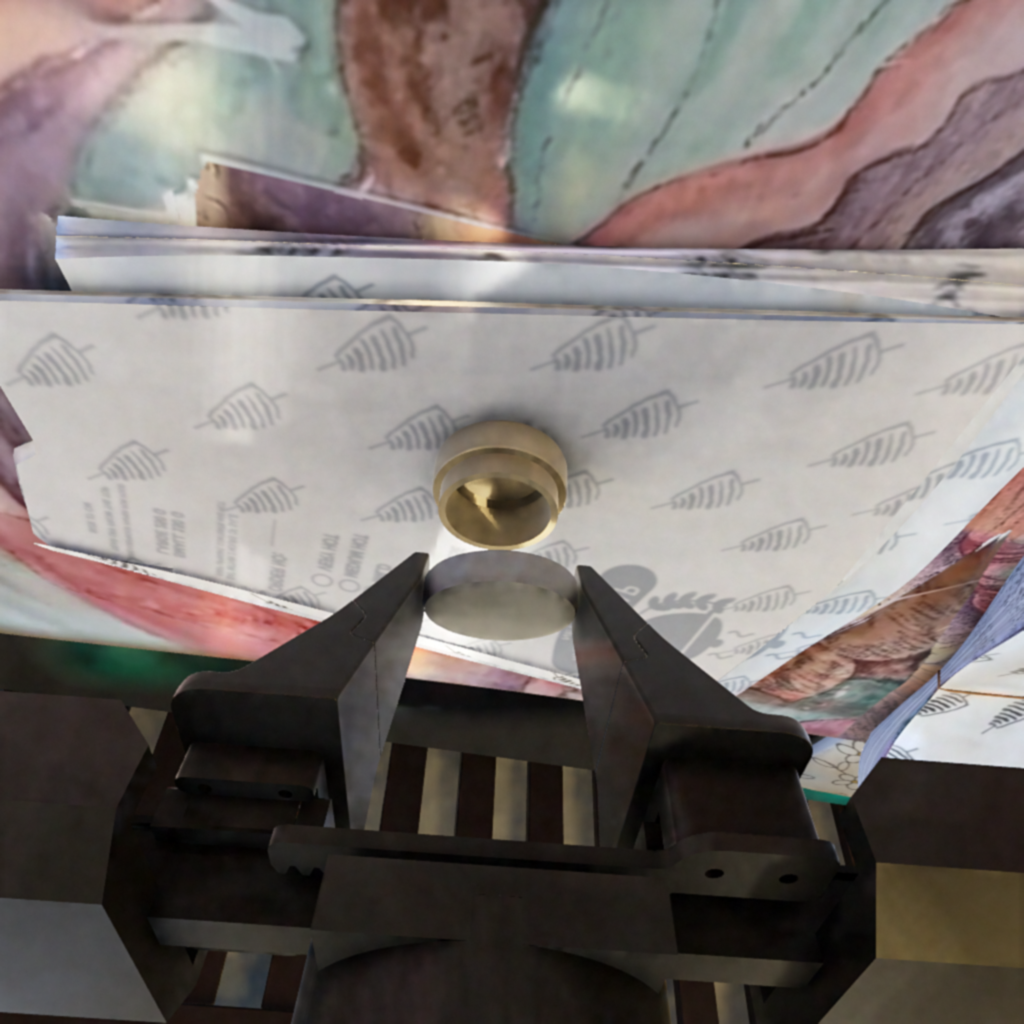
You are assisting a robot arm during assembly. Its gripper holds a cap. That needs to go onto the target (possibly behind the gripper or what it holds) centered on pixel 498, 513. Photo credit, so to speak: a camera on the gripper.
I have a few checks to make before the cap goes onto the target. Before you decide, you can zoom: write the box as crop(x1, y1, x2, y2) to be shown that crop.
crop(390, 440, 620, 670)
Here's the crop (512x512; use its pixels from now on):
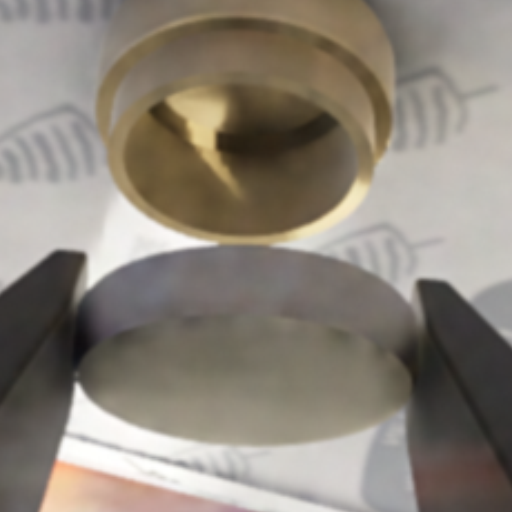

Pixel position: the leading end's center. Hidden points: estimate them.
[247, 321]

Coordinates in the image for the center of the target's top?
[240, 164]

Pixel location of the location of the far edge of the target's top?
[236, 246]

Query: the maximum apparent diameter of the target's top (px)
269

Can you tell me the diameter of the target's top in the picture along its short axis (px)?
174

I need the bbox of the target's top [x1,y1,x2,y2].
[106, 71, 375, 246]

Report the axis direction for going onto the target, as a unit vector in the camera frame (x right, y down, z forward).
[0.03, -0.76, 0.65]

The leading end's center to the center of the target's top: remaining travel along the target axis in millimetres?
23.8 mm

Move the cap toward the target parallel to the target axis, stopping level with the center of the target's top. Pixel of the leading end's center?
[255, 166]

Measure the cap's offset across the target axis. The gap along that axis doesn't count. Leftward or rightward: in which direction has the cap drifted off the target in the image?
Rightward

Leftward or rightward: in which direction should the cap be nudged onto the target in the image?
Leftward

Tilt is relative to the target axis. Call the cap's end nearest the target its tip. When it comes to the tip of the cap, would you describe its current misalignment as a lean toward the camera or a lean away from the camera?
Toward

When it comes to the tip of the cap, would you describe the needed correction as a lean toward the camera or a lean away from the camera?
Away

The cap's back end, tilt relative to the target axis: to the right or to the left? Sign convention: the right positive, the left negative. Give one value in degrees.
1
